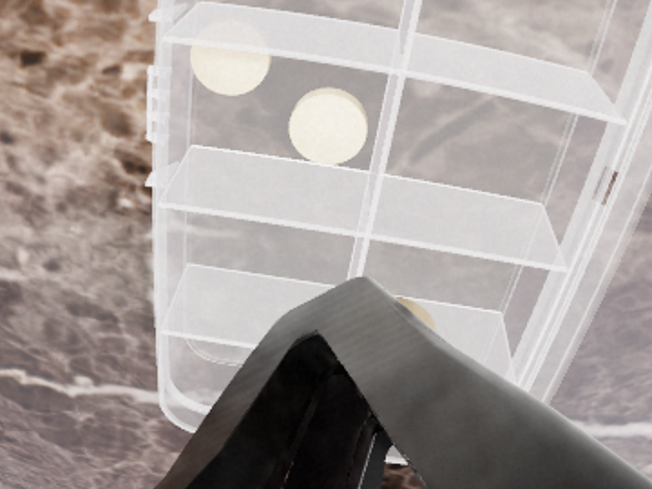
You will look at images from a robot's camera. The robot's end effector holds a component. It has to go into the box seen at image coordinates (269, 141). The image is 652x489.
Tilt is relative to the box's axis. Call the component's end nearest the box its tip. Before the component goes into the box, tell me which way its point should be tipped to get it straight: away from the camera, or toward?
Away
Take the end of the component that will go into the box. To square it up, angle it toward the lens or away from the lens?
Away from the lens
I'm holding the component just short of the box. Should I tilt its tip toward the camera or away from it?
Away from the camera.
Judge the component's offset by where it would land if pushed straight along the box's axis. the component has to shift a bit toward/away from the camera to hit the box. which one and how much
toward, 23.8 mm
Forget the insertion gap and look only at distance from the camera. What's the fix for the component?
Move it toward the camera.
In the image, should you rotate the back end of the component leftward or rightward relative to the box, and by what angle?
Rightward, 11°
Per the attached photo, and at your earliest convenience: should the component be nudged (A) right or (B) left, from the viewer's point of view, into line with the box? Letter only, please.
B
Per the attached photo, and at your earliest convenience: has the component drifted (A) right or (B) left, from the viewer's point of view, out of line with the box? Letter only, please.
A
